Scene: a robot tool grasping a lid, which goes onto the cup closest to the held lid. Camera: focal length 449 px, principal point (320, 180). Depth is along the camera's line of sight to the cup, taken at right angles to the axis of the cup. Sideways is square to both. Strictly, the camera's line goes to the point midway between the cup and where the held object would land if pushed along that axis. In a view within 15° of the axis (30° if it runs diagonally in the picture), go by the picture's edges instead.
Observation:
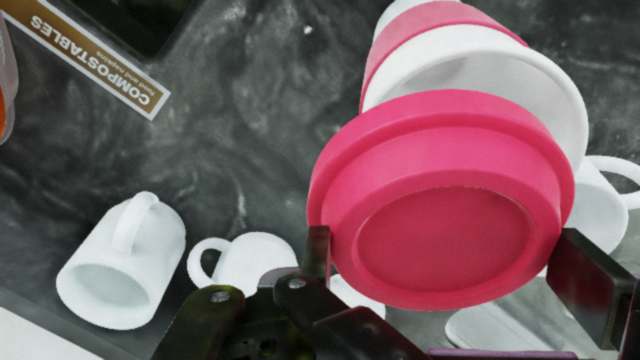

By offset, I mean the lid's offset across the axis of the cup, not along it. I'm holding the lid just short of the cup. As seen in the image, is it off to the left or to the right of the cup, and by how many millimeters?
To the left, 17.3 mm

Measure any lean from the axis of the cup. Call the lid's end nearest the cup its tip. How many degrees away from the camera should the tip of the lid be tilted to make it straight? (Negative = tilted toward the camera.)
9°

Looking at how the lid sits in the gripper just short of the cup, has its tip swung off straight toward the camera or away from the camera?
Its tip has swung 9° toward the camera.

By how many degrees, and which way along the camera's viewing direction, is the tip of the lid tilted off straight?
9° toward the camera

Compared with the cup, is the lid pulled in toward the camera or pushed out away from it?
Pushed out

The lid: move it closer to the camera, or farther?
Closer

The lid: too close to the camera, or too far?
Too far
